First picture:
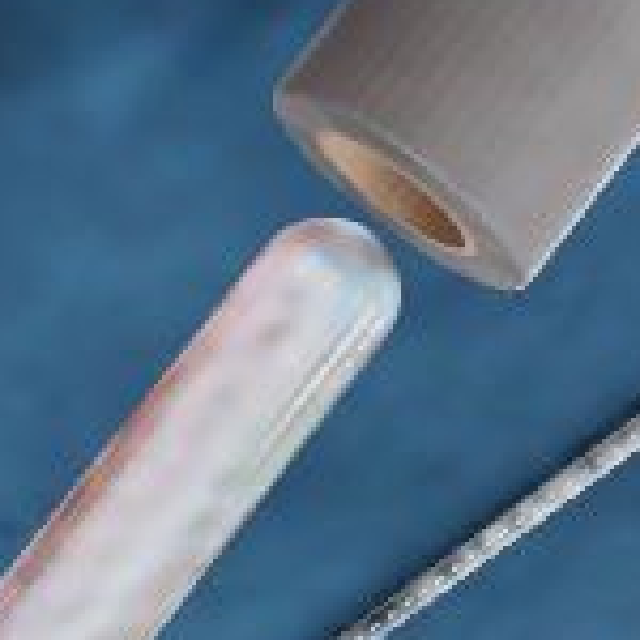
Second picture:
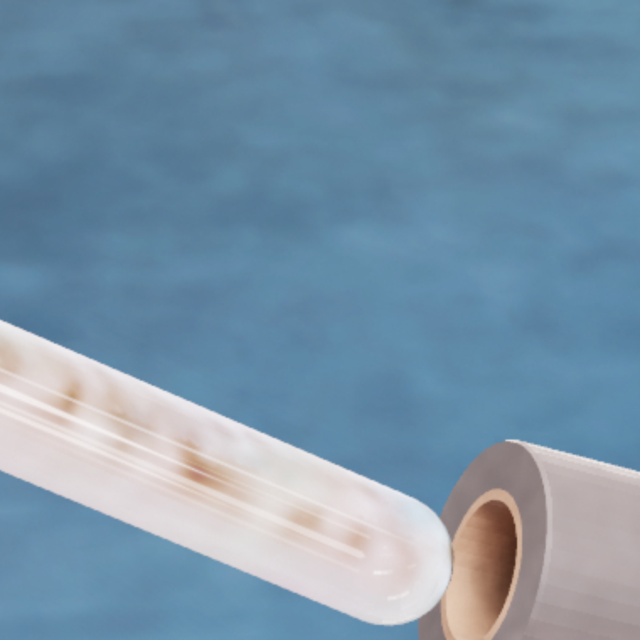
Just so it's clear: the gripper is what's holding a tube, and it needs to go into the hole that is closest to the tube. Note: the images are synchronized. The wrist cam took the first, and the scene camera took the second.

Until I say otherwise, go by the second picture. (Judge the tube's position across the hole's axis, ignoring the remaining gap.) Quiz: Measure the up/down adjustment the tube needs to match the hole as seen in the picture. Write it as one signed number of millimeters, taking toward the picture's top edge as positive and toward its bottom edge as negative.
+2.2 mm

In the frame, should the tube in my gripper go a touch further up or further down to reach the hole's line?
up

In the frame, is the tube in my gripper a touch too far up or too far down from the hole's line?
down

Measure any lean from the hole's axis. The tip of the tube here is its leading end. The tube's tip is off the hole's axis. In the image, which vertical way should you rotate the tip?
Up

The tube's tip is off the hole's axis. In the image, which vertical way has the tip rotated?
Down
